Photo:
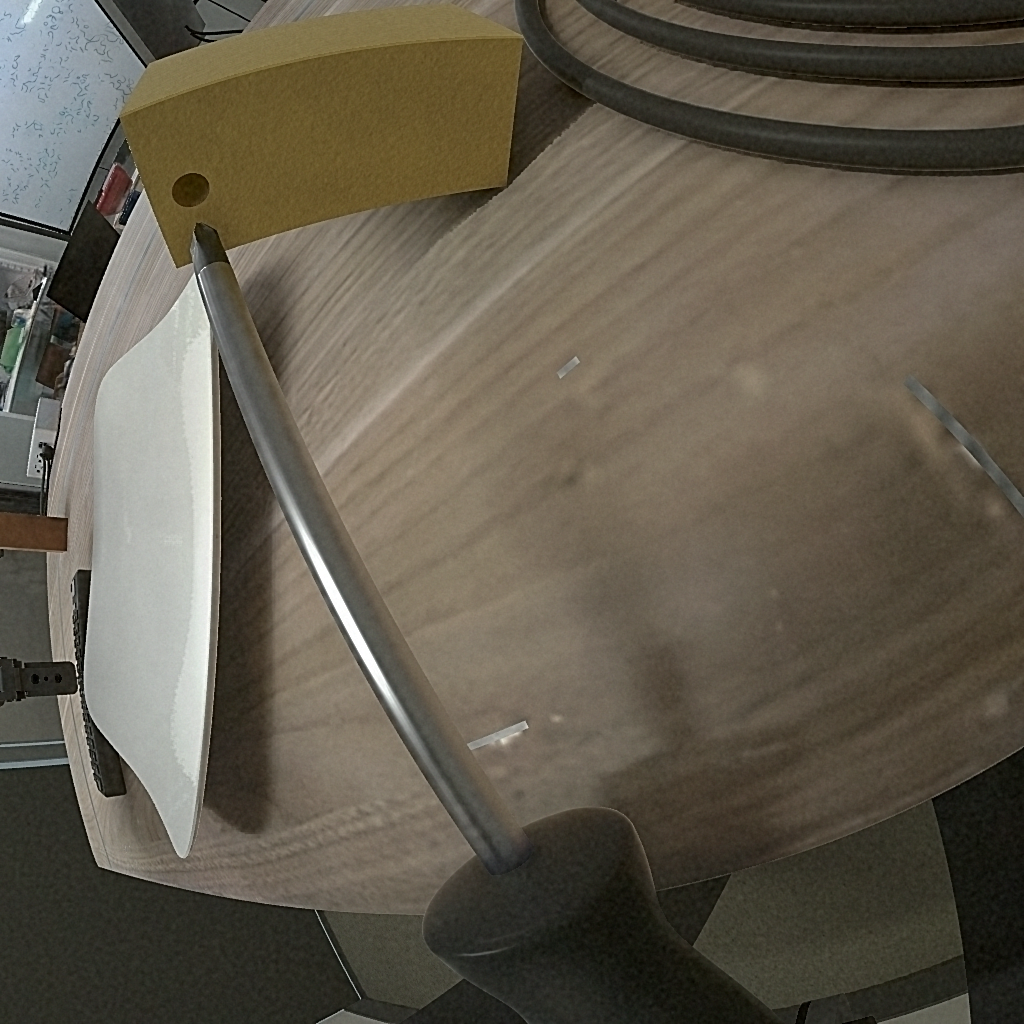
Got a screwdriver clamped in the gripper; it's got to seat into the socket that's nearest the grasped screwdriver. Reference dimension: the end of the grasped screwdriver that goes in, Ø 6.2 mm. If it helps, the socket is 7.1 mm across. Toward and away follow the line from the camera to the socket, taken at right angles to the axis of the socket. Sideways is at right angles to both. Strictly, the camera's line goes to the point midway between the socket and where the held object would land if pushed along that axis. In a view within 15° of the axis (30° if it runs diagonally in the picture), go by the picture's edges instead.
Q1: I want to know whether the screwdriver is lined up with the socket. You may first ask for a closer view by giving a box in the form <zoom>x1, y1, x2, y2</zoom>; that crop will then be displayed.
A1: <zoom>130, 130, 300, 300</zoom>
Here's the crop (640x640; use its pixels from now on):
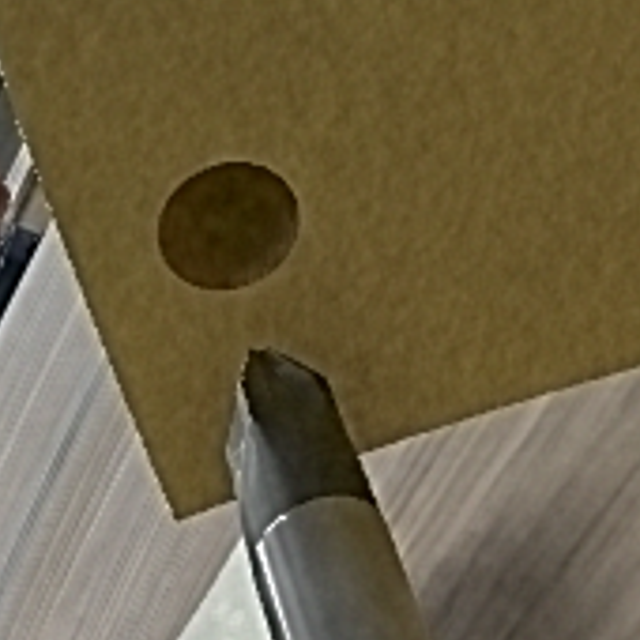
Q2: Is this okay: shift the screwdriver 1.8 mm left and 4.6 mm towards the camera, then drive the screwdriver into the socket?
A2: No. Swing the screwdriver's rear end 11.5° left and 6.5° towards the camera, pivoting on its leading end. Then make that move, and push it straight in.
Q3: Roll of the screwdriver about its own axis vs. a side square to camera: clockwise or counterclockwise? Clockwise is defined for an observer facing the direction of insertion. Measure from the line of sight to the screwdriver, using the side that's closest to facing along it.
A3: clockwise
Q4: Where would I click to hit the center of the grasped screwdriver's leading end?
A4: [257, 356]
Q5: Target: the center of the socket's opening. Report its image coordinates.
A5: [228, 227]
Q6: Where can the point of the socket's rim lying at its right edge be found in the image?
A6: [300, 224]
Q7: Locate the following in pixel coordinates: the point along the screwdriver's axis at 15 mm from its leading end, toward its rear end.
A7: [320, 550]
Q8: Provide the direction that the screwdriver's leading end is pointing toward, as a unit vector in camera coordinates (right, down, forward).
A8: [-0.51, -0.84, 0.17]
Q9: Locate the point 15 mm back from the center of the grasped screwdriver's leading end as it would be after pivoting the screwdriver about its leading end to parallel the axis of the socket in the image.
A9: [253, 527]
